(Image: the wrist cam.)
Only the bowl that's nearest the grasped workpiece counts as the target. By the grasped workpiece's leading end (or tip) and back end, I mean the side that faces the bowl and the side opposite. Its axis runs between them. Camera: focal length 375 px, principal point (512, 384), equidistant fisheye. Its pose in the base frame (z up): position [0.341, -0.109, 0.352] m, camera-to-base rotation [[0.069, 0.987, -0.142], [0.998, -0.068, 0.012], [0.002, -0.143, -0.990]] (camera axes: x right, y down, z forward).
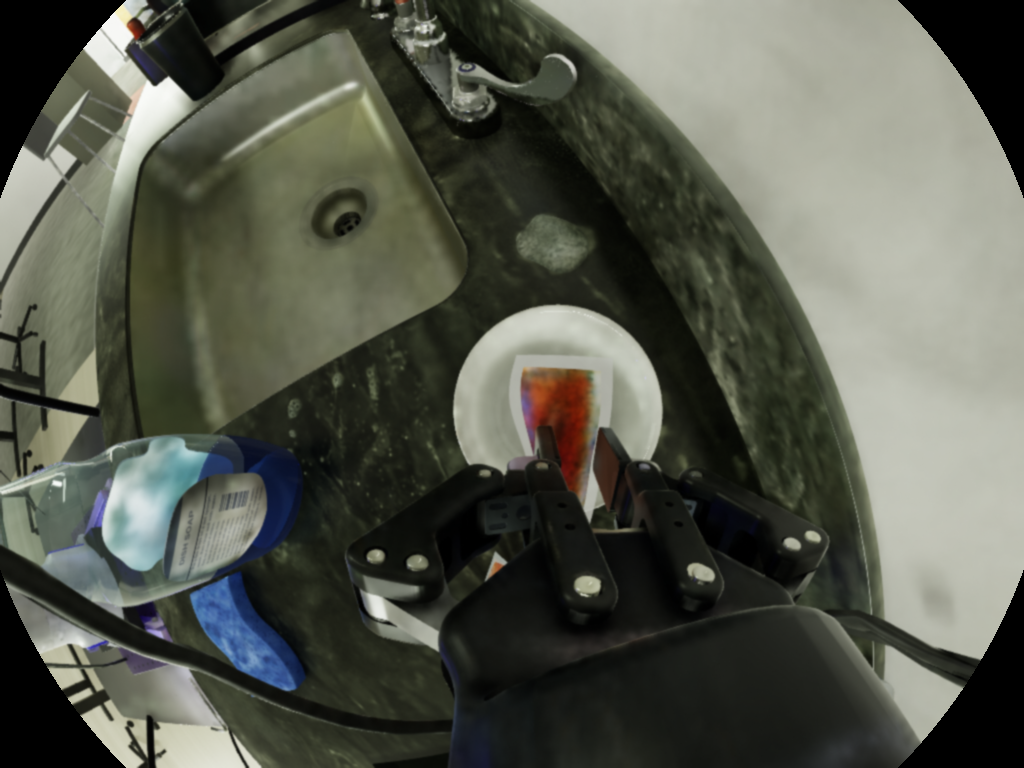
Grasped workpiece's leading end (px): (552, 454)
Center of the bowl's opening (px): (561, 407)
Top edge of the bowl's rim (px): (559, 308)
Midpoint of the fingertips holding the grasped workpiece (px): (571, 446)
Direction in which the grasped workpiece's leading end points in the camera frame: [0.01, -0.15, 0.99]
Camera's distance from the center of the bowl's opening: 20.5 cm
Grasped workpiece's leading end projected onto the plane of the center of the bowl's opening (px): (546, 452)

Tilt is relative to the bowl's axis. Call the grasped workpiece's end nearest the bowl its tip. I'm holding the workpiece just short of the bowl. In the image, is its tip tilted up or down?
Up

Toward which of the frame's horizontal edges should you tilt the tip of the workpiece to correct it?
Toward the bottom edge

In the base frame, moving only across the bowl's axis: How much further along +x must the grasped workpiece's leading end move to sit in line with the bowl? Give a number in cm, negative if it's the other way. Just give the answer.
-2.36

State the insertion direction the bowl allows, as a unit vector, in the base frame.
[0.00, 0.00, -1.00]

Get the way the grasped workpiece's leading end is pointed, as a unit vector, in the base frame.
[-0.29, 0.03, -0.96]

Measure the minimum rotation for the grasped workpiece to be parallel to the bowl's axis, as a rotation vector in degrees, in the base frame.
[-2, -17, 0]

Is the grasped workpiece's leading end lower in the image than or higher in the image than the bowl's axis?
Lower

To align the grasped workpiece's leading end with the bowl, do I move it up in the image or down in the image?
Up

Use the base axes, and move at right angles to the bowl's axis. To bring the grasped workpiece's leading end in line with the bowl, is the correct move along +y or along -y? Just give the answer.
+y
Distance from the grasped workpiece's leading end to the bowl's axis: 2.57 cm
